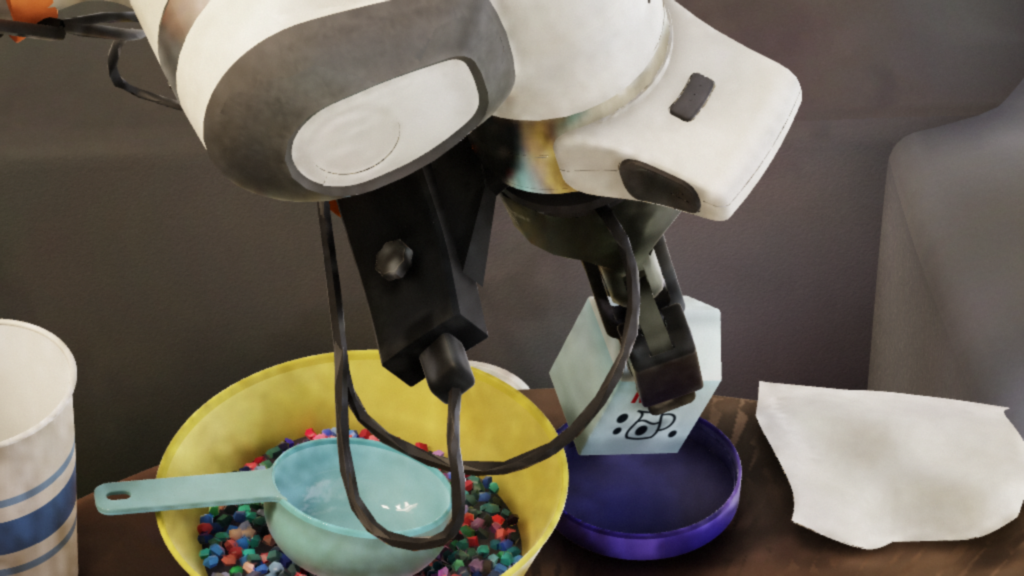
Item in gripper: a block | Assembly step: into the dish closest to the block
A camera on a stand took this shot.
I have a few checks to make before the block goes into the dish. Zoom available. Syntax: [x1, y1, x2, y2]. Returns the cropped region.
[360, 96, 840, 576]
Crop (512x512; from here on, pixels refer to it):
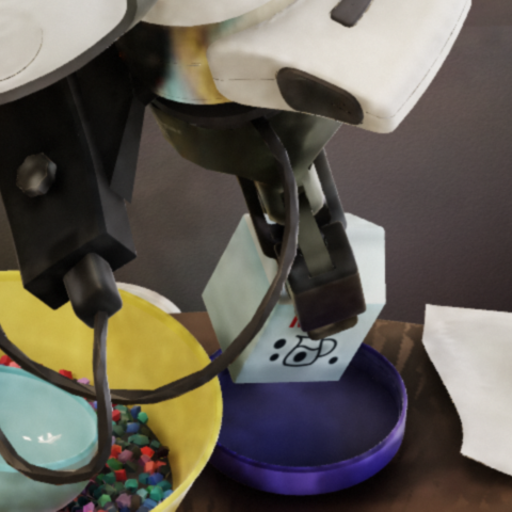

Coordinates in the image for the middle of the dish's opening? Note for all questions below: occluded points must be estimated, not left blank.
(298, 395)

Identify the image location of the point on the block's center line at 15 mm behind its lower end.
(281, 317)

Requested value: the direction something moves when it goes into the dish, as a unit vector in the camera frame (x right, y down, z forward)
[0.03, 0.79, 0.61]

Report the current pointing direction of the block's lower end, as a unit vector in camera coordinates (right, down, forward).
[-0.31, 0.64, 0.70]

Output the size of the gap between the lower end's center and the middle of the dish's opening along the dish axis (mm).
14.2

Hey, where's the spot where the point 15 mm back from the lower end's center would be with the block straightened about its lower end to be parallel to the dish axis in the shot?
(269, 311)

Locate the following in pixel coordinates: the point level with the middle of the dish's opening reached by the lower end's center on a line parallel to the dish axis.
(269, 363)

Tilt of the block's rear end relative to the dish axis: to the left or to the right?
right

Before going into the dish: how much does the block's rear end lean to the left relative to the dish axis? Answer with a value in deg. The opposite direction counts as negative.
-20

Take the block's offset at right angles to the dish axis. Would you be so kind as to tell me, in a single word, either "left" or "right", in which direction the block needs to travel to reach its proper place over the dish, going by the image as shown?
right

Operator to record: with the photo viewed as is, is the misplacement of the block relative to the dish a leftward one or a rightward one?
Leftward

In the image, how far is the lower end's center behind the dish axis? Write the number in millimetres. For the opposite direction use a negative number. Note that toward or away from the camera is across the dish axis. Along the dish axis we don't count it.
+20.9

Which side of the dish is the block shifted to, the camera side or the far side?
The far side, 20.9 mm.

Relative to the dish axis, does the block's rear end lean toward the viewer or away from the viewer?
toward
